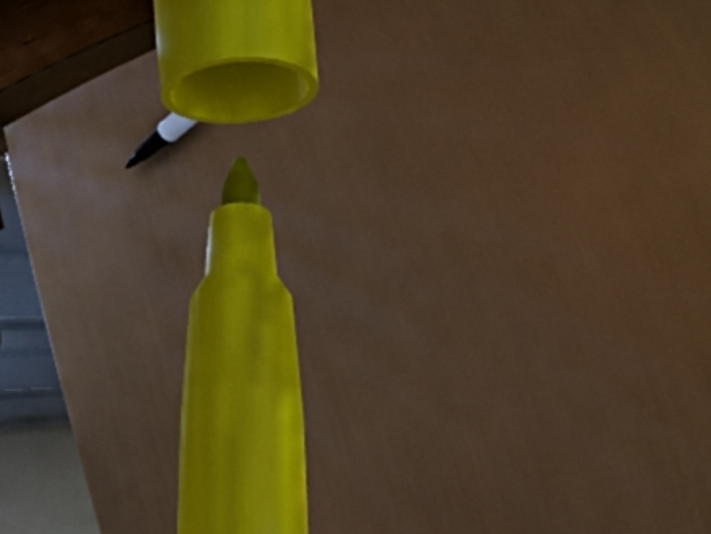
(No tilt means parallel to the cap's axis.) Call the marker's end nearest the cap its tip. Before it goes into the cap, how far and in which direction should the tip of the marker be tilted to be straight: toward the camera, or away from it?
10° toward the camera
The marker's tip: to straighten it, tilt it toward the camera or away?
Toward, by 10°.
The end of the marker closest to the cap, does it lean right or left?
It leans right.
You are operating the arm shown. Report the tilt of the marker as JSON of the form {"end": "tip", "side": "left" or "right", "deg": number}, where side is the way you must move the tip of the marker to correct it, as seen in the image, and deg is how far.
{"end": "tip", "side": "left", "deg": 3}
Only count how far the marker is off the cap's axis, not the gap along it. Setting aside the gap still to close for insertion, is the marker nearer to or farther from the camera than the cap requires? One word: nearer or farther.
farther
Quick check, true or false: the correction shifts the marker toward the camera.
True
